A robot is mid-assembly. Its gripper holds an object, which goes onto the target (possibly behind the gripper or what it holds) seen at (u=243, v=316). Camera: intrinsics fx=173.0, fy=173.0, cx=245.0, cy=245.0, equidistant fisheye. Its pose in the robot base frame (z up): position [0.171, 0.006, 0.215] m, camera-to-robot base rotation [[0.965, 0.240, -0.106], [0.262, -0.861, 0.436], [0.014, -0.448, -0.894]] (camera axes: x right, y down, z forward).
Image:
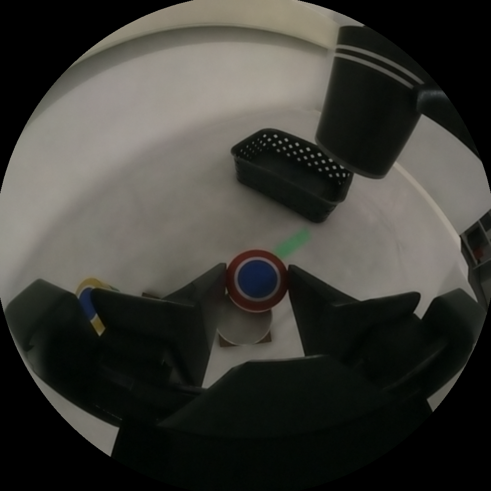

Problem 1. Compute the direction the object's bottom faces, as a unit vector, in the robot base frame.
[-0.01, 0.00, -1.00]
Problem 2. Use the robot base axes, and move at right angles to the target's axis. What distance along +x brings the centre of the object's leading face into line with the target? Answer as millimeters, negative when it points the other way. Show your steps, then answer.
Move right ≈ -8.7 mm, along [0.97, 0.26, 0.00]
Move toward the bottom of the picture ≈ 23.0 mm, along [0.26, -0.97, 0.00]
x: -8.7 × 0.97 + 23.0 × 0.26 = -2.5 mm
So: -2.5
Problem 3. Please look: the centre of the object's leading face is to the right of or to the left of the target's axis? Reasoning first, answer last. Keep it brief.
Bottom at (256, 283), target at (243, 316)
Gap along the axis ≈ 1.6 mm
Pushed straight on, it lands at (255, 283)
Its miss has a component of 12.8 px right
Scale that way ≈ 1.47 px/mm
Offset = 12.8 / 1.47 = 8.7 mm
So: right
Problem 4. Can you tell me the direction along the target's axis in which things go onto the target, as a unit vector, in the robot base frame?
[0.00, 0.00, -1.00]
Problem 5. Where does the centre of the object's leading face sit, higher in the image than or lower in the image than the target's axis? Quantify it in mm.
23.0 mm higher
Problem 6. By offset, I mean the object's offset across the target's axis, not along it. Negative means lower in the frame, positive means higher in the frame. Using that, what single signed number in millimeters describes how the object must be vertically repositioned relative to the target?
-23.0 mm
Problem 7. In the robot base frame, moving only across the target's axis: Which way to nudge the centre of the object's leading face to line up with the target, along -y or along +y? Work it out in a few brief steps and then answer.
Move right ≈ -8.7 mm, along [0.97, 0.26, 0.00]
Move toward the bottom of the picture ≈ 23.0 mm, along [0.26, -0.97, 0.00]
y: -8.7 × 0.26 + 23.0 × -0.97 = -24.6 mm
So: -y
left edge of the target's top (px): (213, 315)
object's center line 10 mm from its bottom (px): (257, 279)
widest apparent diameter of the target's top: 60 px
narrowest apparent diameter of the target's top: 57 px
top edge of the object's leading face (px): (255, 256)
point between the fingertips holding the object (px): (257, 272)
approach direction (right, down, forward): [-0.01, 0.45, 0.89]
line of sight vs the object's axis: 15°
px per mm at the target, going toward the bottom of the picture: 1.5
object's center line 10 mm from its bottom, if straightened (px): (257, 279)
